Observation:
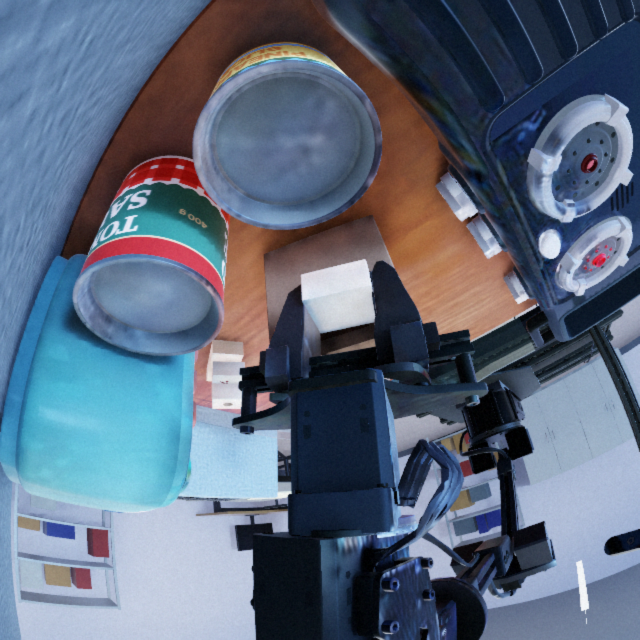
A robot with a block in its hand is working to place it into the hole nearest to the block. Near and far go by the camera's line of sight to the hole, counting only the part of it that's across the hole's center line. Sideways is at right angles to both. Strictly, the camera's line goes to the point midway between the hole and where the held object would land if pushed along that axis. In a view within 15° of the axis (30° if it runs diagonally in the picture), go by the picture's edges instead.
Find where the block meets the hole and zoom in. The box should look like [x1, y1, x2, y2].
[260, 210, 420, 370]
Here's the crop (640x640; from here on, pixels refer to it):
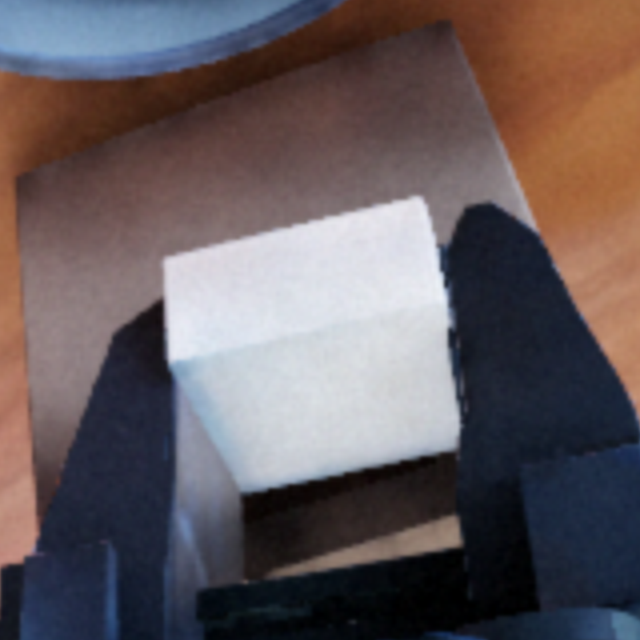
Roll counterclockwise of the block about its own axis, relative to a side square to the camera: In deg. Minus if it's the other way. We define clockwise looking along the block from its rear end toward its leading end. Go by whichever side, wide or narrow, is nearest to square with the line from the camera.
-11
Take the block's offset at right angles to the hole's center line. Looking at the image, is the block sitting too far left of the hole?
No
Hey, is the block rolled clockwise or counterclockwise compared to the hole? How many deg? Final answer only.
Clockwise, 5 degrees
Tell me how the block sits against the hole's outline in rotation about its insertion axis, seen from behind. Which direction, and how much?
Clockwise, 5 degrees
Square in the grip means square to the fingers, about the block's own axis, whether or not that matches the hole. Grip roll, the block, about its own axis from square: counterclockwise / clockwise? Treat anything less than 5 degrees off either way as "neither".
neither
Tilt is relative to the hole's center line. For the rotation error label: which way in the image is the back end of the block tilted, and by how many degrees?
Right, 3°
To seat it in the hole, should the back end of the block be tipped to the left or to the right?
left
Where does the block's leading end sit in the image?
(353, 419)
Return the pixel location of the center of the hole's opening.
(306, 447)
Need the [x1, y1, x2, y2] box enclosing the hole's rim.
[185, 359, 438, 537]
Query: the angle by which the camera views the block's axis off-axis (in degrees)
35 degrees
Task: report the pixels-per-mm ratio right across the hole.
7.8
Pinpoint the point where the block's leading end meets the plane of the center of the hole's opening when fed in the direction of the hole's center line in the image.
(357, 427)
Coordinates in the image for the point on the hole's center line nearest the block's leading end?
(301, 439)
